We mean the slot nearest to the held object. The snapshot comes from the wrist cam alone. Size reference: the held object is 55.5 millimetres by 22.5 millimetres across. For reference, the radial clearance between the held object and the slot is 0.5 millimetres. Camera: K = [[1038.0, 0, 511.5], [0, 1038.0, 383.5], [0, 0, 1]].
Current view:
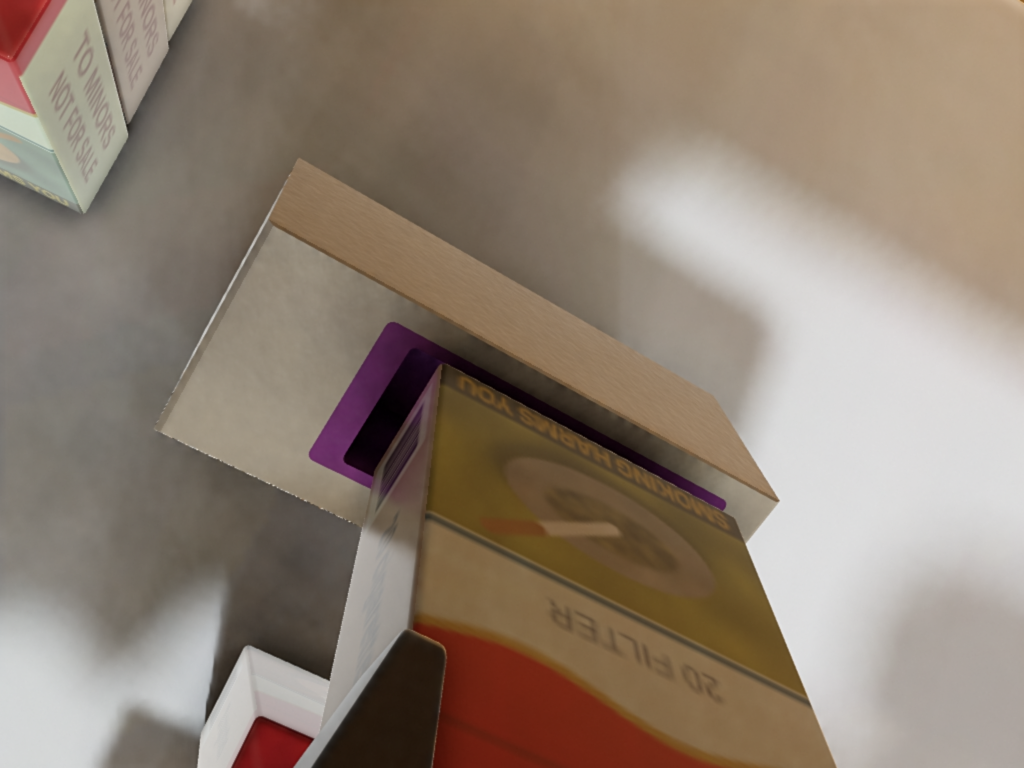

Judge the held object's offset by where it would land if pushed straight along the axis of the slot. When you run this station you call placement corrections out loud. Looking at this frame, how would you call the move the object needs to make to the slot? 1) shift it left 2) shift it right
1
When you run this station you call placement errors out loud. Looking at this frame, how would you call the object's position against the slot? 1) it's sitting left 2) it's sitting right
2
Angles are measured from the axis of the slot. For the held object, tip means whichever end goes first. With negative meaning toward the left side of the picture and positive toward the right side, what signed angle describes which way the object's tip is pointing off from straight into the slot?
+4°
